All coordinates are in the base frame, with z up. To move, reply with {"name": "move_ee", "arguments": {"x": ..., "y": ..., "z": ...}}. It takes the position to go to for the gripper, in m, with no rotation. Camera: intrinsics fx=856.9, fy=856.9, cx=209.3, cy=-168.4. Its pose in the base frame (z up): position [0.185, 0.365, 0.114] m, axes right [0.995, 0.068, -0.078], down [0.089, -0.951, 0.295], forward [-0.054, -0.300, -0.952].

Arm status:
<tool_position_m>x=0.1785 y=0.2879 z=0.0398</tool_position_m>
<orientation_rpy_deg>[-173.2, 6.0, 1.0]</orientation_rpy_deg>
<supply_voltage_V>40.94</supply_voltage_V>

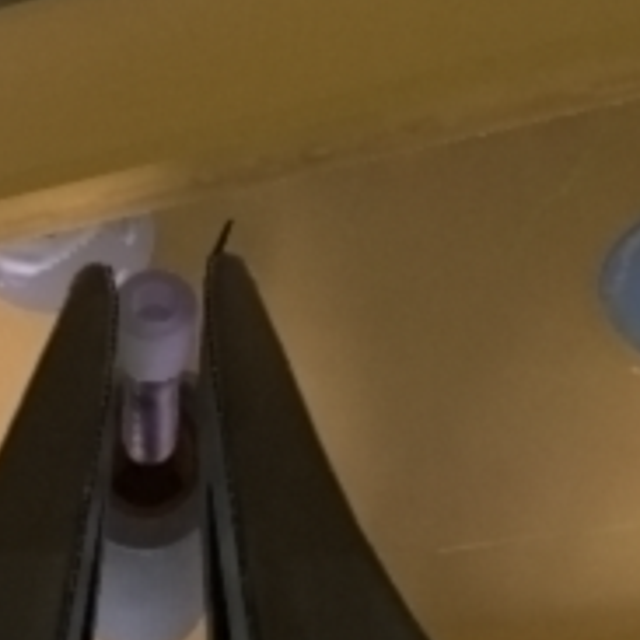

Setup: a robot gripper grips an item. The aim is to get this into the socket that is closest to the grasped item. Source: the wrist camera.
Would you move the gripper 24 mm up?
{"name": "move_ee", "arguments": {"x": 0.1785, "y": 0.2879, "z": 0.0638}}
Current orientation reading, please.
[-173.2, 6.0, 1.0]
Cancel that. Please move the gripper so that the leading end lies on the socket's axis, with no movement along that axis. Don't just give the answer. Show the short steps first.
Now at x=0.1785 y=0.2879 z=0.0398
Move by x=-0.0001 y=0.0000 z=0.0000
x: 0.1785 - 0.0001 = 0.1784
y: 0.2879 + 0.0000 = 0.2879
z: 0.0398 + 0.0000 = 0.0398
So: {"name": "move_ee", "arguments": {"x": 0.1784, "y": 0.2879, "z": 0.0398}}
